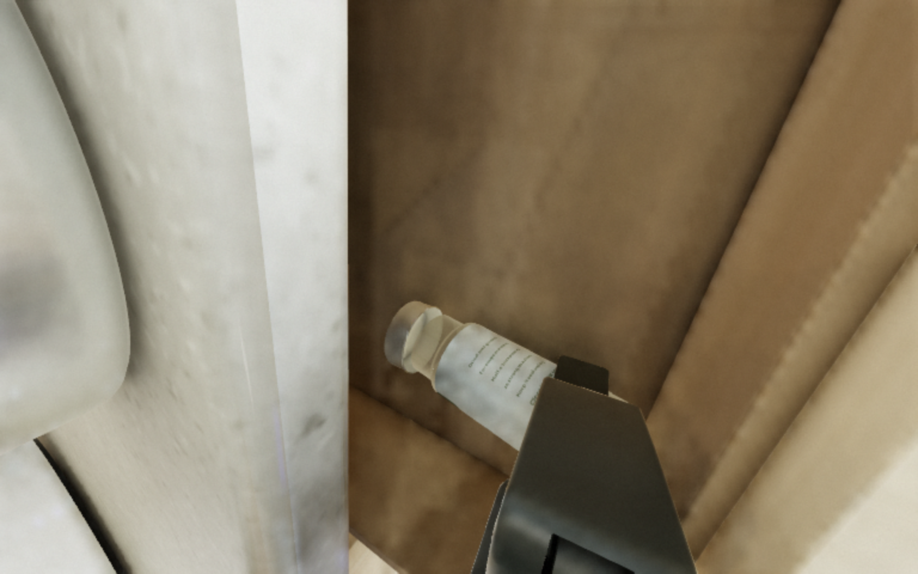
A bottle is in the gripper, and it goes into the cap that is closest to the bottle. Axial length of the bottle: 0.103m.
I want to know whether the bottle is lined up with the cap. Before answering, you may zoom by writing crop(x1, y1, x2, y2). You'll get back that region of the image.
crop(400, 240, 630, 470)
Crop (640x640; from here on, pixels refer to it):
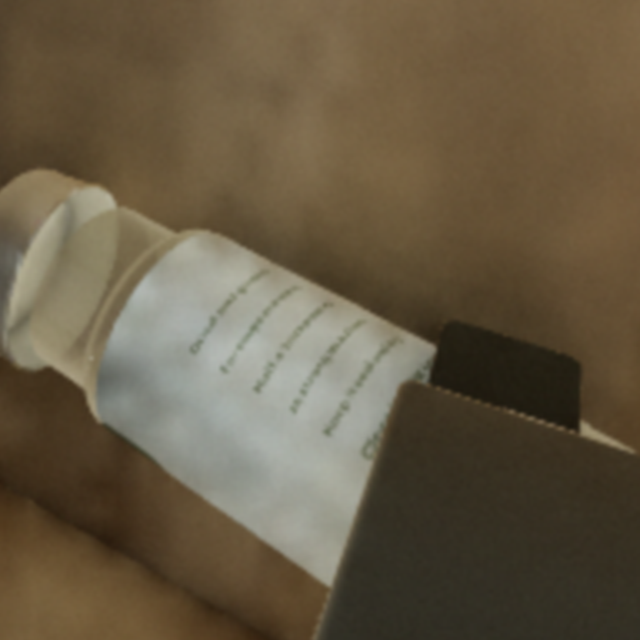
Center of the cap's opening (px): (66, 277)
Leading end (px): (92, 286)
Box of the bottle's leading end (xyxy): [30, 207, 148, 364]
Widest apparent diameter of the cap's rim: 195 px
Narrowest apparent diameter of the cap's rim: 86 px
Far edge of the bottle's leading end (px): (130, 304)
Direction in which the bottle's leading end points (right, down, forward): [-0.77, -0.35, 0.53]
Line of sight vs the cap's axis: 63.3°
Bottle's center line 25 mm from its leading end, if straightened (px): (198, 331)
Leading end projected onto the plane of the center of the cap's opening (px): (77, 280)

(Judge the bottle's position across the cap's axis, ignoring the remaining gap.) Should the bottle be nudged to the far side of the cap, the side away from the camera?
No

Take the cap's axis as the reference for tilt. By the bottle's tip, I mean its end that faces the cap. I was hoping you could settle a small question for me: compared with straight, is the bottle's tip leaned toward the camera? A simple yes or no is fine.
No

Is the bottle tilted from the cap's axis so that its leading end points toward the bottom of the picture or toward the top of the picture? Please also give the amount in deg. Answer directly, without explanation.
Up, 6.9°

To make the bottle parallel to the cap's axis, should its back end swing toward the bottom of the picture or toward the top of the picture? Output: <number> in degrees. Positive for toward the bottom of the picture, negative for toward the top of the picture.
-6.9
